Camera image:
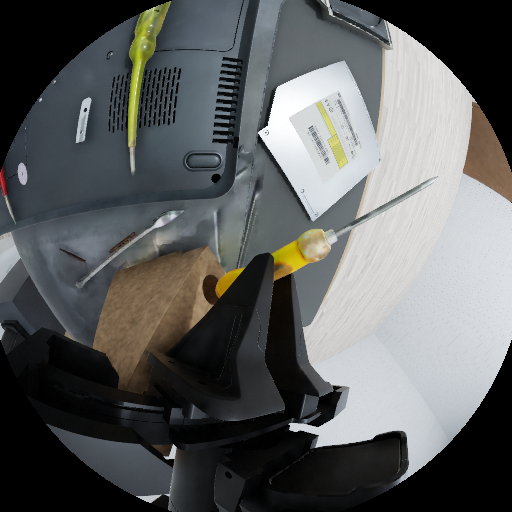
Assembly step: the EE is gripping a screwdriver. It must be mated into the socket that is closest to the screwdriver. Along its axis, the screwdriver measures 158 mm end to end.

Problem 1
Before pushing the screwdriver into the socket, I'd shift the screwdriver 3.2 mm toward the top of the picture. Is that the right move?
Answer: No. Swing the screwdriver's rear end 12.8° toward the bottom of the picture and 7.3° further from the camera, pivoting on its leading end. Then make that move, and push it straight in.
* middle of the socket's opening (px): (212, 289)
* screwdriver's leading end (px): (221, 292)
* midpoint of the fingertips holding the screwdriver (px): (272, 262)
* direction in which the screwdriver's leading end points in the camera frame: [-0.77, 0.44, 0.47]
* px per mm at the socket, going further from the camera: 0.8
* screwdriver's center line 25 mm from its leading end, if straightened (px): (251, 288)
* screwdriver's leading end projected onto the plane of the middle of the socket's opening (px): (214, 293)
